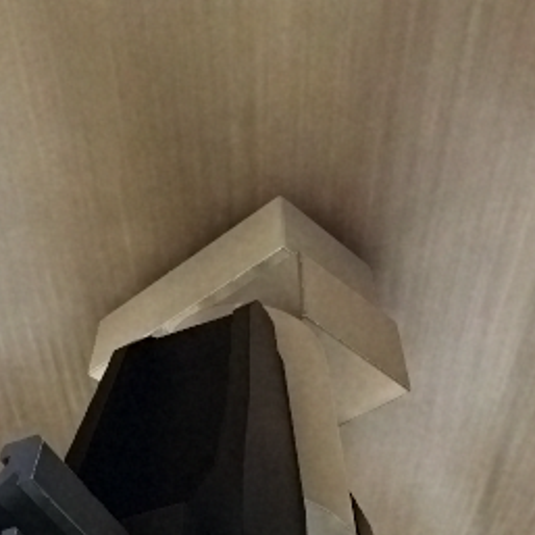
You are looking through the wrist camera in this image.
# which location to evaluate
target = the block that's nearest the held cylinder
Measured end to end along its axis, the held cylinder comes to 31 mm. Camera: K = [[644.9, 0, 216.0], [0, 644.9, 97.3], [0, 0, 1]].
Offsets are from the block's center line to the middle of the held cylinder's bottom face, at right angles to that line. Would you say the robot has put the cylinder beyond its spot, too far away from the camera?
No
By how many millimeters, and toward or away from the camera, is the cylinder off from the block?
21.9 mm toward the camera.
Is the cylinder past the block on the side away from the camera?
No
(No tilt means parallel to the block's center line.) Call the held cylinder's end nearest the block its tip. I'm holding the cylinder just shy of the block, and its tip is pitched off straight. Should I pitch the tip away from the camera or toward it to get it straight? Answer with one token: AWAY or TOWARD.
TOWARD
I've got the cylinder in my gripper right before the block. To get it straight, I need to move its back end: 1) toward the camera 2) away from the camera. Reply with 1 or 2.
2
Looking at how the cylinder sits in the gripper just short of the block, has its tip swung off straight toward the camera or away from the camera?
Its tip has swung 7° away from the camera.
